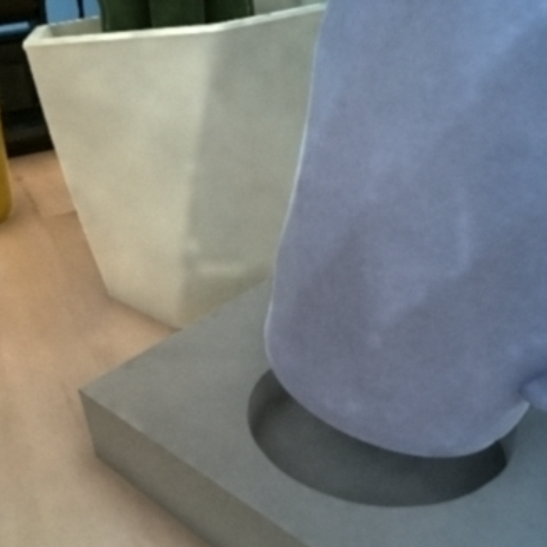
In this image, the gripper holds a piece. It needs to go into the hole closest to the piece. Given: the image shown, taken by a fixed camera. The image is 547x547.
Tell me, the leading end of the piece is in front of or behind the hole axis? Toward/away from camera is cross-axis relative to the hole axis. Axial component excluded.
behind
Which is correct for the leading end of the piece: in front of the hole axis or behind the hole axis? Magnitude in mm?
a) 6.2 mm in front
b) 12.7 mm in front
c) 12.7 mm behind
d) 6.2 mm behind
d
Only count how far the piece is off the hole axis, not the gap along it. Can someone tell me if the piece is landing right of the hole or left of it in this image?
It's landing right of it.
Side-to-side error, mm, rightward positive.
1.3 mm
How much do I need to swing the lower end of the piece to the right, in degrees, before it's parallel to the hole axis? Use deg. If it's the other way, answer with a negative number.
16
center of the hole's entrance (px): [374, 408]
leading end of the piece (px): [382, 369]
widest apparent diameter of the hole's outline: 271 px
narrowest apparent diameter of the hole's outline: 165 px
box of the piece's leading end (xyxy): [264, 304, 506, 458]
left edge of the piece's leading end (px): [267, 332]
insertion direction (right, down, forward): [0.11, 0.83, 0.55]
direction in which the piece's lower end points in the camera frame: [-0.17, 0.80, 0.57]
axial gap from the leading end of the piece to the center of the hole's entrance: 9.6 mm
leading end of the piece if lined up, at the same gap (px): [376, 381]
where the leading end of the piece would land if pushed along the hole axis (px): [380, 395]
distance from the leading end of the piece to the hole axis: 6.3 mm
